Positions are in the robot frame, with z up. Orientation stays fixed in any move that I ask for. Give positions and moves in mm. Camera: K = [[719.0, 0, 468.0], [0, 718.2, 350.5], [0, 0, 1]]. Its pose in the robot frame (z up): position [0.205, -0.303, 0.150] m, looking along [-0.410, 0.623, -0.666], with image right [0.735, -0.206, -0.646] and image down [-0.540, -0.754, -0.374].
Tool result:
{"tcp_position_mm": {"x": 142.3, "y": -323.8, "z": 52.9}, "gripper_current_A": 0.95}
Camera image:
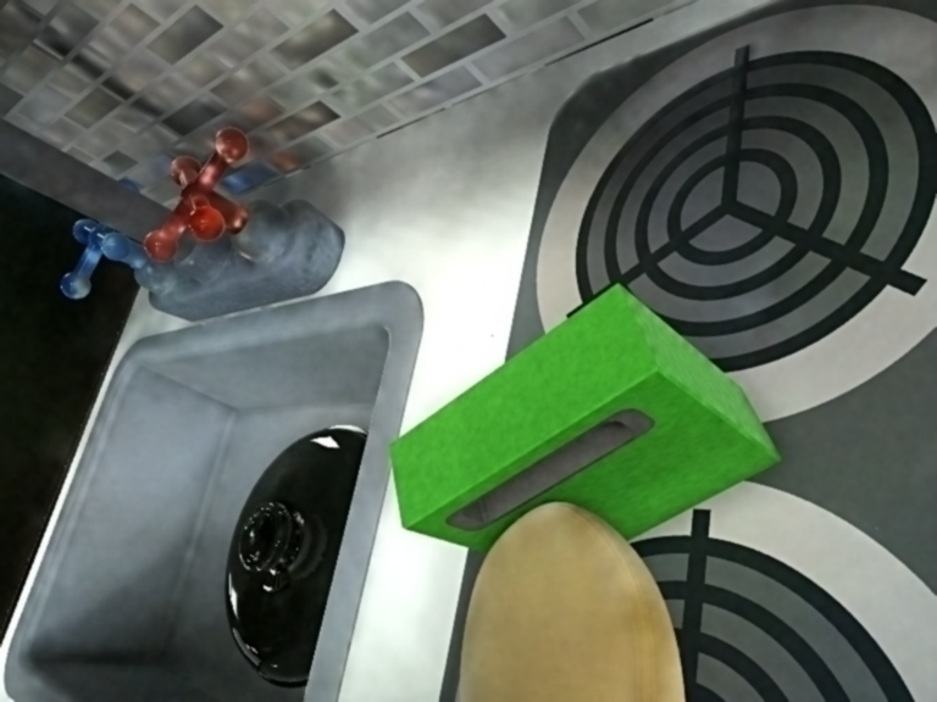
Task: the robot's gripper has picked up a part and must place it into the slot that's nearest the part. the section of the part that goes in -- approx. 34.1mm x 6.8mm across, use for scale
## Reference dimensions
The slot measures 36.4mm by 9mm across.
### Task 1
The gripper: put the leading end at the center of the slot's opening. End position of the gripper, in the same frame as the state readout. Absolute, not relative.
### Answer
{"x": 154.3, "y": -322.4, "z": 61.4}
